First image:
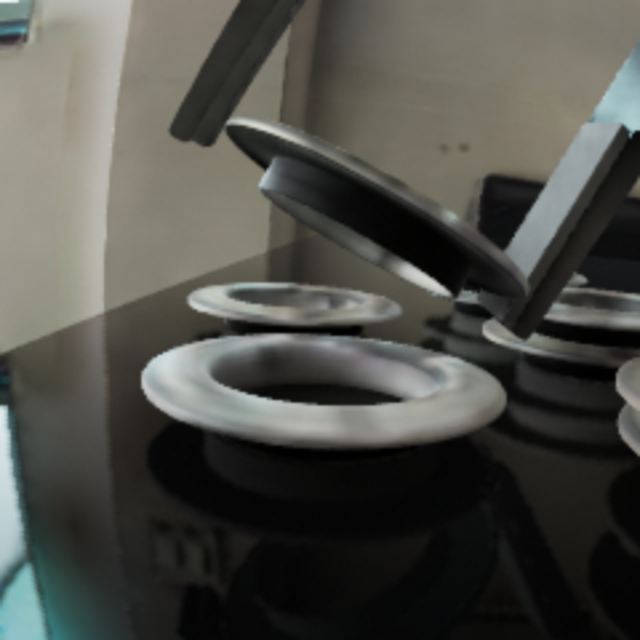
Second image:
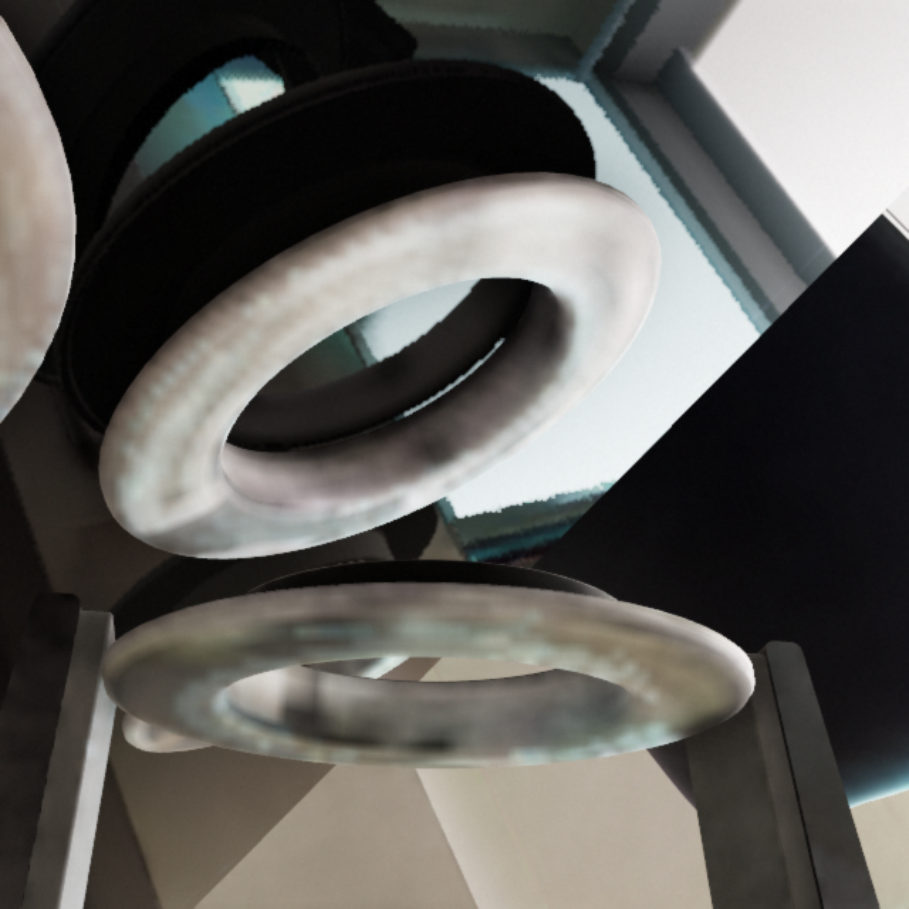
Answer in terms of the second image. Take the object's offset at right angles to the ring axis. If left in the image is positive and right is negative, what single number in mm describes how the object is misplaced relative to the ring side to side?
+8.5 mm

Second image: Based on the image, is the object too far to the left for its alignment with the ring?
Yes

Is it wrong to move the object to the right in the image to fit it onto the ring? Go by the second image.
No

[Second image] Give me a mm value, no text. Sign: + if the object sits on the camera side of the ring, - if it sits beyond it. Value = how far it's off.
-5.7

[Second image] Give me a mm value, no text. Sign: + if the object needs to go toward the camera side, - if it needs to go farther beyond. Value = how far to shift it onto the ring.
5.7

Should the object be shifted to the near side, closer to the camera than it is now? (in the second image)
Yes

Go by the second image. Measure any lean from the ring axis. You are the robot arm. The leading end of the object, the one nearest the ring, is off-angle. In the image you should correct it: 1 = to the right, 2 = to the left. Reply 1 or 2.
2

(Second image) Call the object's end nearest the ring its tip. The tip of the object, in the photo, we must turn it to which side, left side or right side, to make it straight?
left

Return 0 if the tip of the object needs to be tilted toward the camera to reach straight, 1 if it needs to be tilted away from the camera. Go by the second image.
0

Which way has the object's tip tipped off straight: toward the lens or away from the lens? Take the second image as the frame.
Away from the lens, by 6°.

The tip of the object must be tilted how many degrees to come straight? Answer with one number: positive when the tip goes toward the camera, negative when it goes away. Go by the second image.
+6°
